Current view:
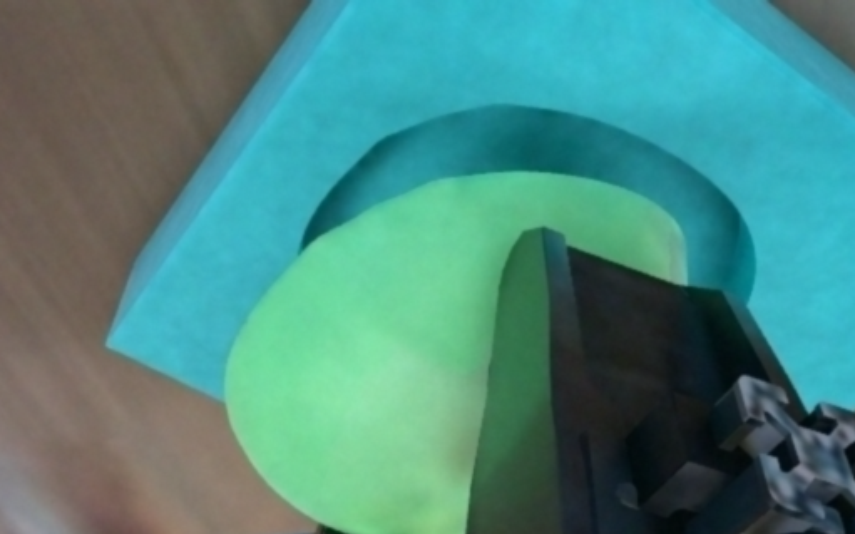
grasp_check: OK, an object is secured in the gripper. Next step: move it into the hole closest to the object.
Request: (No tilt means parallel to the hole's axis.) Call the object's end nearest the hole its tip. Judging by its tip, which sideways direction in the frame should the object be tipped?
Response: Right
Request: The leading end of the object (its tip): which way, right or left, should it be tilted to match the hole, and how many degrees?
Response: Right, 19°
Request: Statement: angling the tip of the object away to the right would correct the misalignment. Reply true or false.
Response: true
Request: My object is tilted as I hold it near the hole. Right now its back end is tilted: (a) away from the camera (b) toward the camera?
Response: a
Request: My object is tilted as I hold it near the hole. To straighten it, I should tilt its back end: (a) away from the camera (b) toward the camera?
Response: b
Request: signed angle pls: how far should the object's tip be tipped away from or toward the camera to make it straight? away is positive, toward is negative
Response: +12°
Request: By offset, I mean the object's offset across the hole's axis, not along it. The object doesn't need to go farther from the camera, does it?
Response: Yes, it does.
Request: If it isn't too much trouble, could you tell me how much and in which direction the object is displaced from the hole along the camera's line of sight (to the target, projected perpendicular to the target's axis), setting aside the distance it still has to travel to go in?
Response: 6.9 mm toward the camera
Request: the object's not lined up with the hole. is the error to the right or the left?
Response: to the left
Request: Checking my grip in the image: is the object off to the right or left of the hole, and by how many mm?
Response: Left, 9.2 mm
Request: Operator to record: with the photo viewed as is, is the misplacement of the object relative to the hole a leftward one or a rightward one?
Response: Leftward
